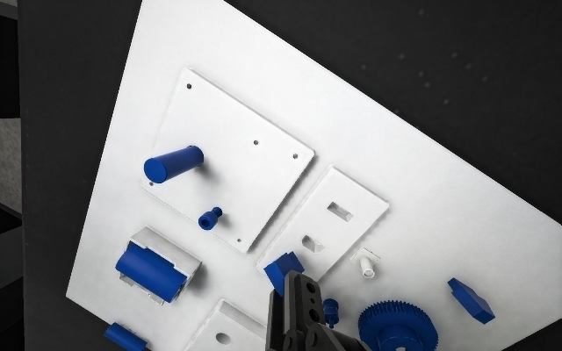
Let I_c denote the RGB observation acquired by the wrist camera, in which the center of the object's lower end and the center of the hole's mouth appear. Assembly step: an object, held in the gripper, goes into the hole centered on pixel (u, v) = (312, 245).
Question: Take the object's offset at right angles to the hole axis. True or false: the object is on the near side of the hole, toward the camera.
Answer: False

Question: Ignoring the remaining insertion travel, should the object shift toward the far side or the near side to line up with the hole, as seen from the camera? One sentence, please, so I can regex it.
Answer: It should shift toward the near side.

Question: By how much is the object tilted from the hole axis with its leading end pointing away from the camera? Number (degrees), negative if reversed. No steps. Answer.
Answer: 11
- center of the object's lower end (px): [295, 262]
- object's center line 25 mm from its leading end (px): [278, 278]
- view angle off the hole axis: 36°
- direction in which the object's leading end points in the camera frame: [0.51, -0.06, 0.86]
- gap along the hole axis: 13.5 mm
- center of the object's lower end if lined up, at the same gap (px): [311, 256]
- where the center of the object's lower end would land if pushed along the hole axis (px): [297, 251]
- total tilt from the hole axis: 24°
